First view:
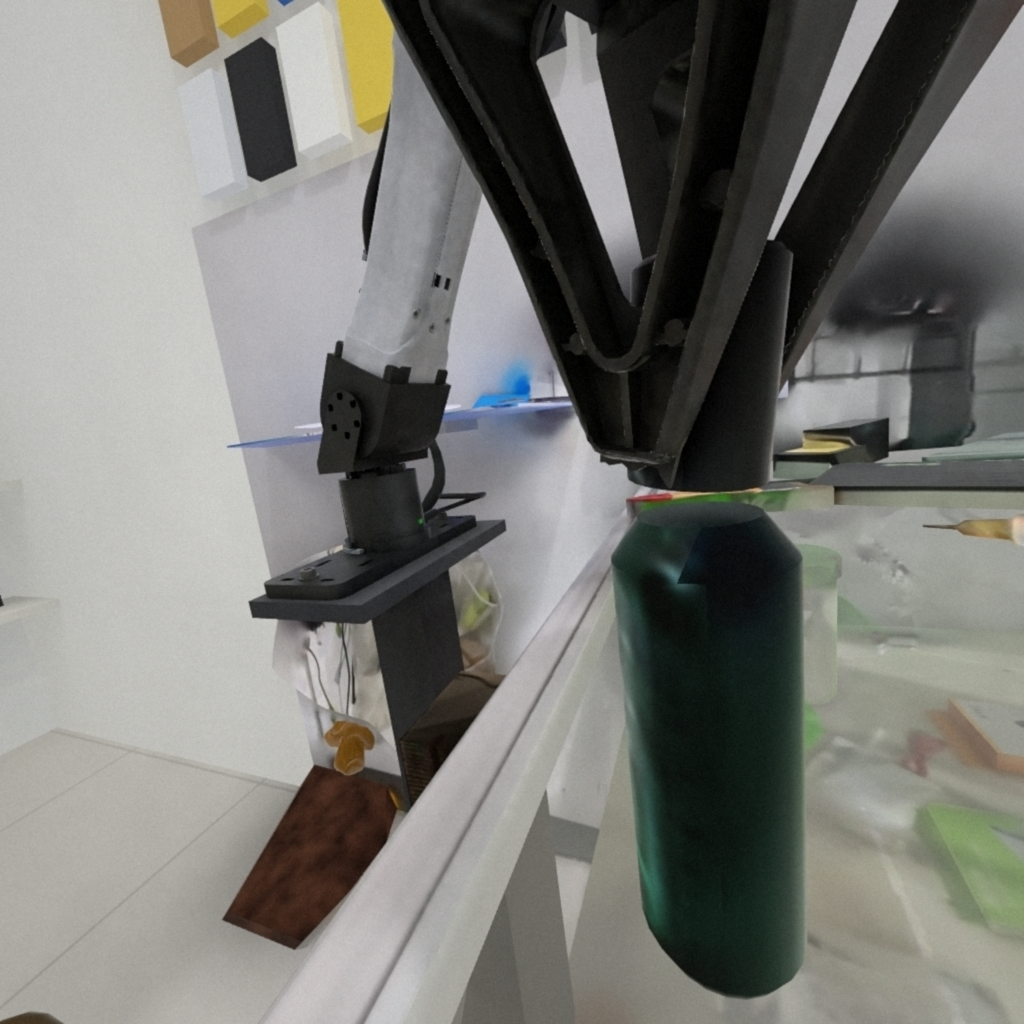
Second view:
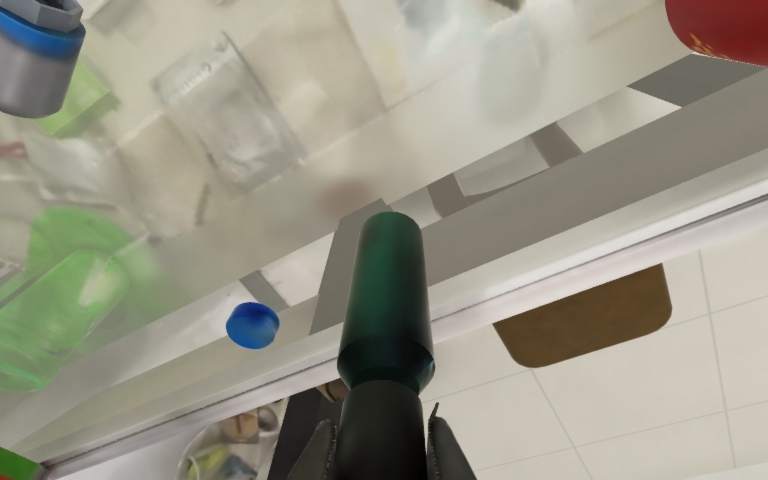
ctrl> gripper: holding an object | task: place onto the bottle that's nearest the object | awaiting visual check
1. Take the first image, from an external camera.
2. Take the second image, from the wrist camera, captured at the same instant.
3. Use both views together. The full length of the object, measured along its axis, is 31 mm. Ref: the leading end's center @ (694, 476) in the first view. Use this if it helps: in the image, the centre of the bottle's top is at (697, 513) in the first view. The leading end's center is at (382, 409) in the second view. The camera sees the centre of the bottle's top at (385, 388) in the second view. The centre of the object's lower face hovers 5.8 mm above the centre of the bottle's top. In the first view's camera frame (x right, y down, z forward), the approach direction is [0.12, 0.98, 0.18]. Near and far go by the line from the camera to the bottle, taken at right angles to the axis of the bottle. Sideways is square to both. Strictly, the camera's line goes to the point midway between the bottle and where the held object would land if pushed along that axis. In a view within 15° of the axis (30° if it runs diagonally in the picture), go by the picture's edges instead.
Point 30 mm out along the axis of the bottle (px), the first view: (687, 316)
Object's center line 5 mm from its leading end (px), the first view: (696, 445)
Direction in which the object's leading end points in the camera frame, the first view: [0.05, 0.96, 0.28]
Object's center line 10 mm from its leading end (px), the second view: (381, 444)
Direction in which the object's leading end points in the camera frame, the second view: [0.03, -0.43, 0.90]
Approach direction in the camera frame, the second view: [0.03, -0.54, 0.84]
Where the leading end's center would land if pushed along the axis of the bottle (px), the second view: (383, 389)
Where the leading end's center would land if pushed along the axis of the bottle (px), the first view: (696, 512)
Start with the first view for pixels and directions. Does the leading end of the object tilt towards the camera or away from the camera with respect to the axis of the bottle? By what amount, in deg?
4 deg away
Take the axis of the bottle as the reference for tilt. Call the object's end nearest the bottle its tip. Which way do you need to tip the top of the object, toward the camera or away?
away
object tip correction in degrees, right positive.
6
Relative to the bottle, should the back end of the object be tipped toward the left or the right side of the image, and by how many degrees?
Toward the left side, 6 degrees
